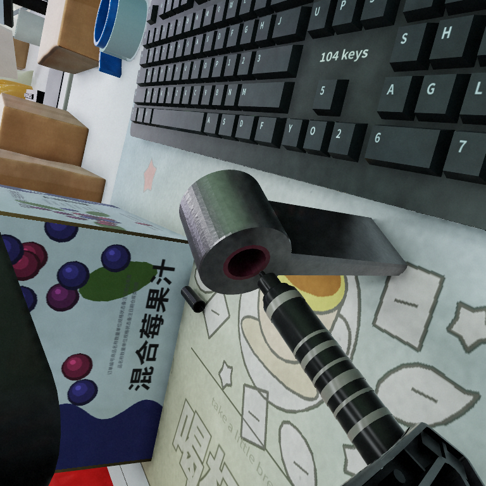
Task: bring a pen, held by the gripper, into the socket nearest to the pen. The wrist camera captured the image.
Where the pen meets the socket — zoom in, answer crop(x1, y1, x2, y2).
crop(190, 220, 360, 390)
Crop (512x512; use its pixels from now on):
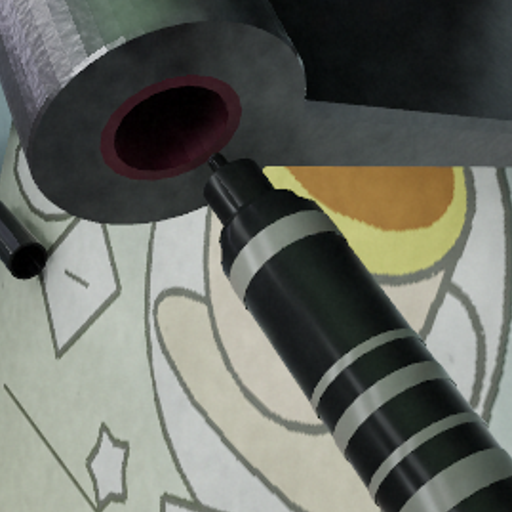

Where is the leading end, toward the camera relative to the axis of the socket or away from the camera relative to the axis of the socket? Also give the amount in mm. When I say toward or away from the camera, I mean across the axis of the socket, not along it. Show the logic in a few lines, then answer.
Leading end at (212, 155), socket at (171, 129)
Gap along the axis ≈ 2.7 mm
Pushed straight in, it lands at (204, 138)
Its miss has a component of 21.4 px away from the camera
Scale that way ≈ 5.59 px/mm
Offset = 21.4 / 5.59 = 3.8 mm
So: away, 3.8 mm

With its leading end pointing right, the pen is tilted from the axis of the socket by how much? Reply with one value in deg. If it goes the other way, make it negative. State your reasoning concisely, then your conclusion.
Leading end at (212, 155)
30 mm back along its center line: (360, 364)
If it were straight, that would be at (316, 380)
The difference has a component of 47.8 px right
At about 10.27 px/mm, that's 47.8 / 10.27 = 4.7 mm
Its rear end leans asin(4.7 / 30) = 9° that way, so its leading end points left
So: -9

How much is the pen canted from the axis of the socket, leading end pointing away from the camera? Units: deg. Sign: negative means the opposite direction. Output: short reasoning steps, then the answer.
If it were straight, the pen would be seen about 53° from end-on
It's seen about 56° from end-on
Its rear end leans 56 - 53 = 3° away from the camera, so its leading end points toward the camera
So: -3
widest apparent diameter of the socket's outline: 120 px
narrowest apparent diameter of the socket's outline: 75 px
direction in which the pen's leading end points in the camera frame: [-0.46, -0.64, 0.62]
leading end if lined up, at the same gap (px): (179, 147)
